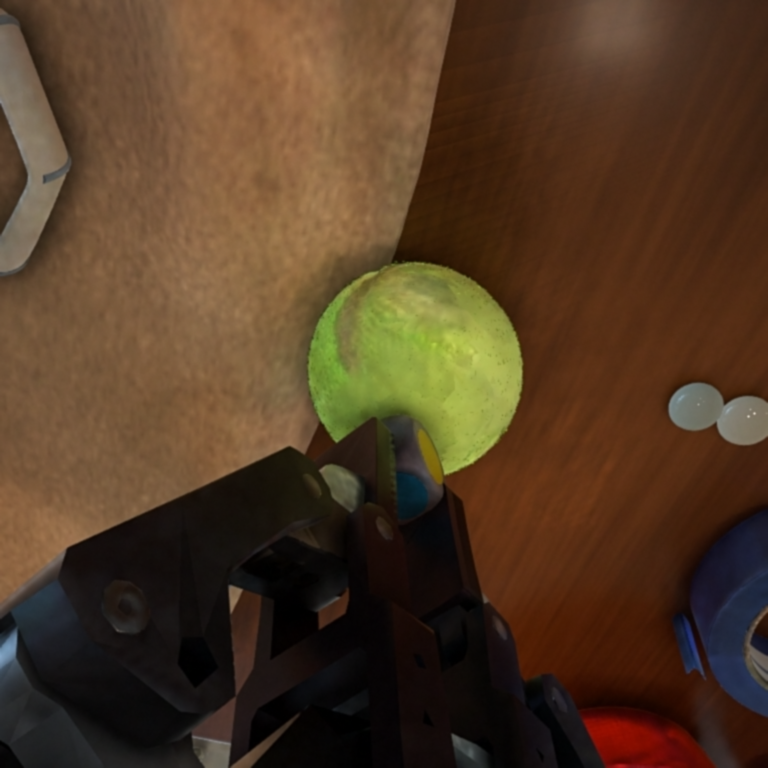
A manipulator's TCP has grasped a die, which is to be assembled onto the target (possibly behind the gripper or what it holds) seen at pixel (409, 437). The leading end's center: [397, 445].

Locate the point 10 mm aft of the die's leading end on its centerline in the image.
[396, 469]
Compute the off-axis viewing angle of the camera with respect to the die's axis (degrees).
38 degrees
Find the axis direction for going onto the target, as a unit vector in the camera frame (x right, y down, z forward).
[0.06, -0.56, 0.83]
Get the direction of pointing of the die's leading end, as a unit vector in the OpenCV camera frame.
[0.05, -0.54, 0.84]
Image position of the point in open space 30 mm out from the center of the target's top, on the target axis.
[404, 518]
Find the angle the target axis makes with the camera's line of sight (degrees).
38 degrees
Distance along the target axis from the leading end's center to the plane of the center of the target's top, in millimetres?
1.1 mm
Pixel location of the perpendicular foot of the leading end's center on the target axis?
[409, 439]
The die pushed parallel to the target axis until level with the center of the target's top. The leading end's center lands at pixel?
[397, 442]
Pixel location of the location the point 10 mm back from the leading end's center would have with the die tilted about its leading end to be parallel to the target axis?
[395, 470]
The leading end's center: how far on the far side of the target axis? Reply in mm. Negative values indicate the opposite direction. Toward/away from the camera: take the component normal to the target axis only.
2.1
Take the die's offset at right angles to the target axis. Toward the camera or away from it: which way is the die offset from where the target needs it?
Away
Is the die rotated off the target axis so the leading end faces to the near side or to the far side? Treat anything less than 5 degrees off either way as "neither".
neither
